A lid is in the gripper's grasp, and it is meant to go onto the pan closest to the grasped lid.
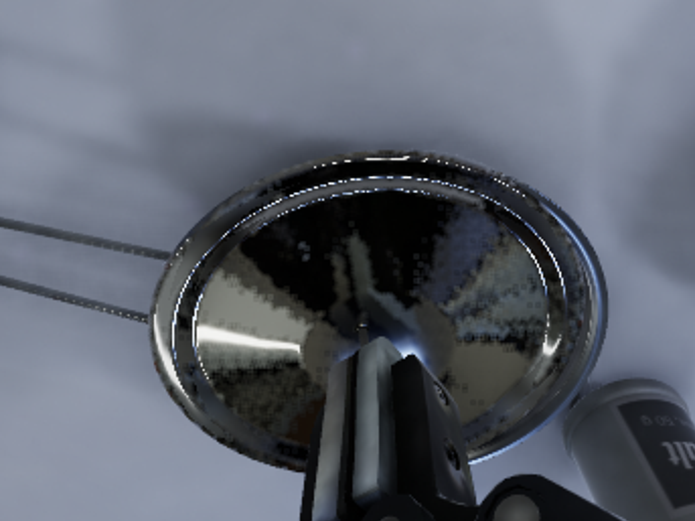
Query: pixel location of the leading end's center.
[391, 336]
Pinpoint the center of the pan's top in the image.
[415, 345]
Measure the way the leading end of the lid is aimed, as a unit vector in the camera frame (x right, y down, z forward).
[-0.14, -0.52, 0.84]
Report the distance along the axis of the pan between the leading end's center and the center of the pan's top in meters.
0.0060 m
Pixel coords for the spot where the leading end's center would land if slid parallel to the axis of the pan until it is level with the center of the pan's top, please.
[390, 320]
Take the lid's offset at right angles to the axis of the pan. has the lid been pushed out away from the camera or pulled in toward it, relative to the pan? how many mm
pulled in toward the camera, 8.8 mm
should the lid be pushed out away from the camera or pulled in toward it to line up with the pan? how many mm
pushed out away from the camera, 8.8 mm
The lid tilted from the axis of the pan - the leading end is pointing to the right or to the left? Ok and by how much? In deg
3 degrees left
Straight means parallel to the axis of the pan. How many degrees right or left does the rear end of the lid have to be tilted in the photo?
3° left.
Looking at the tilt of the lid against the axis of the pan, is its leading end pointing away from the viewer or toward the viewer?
toward
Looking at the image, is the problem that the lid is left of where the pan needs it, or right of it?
It's left of it.
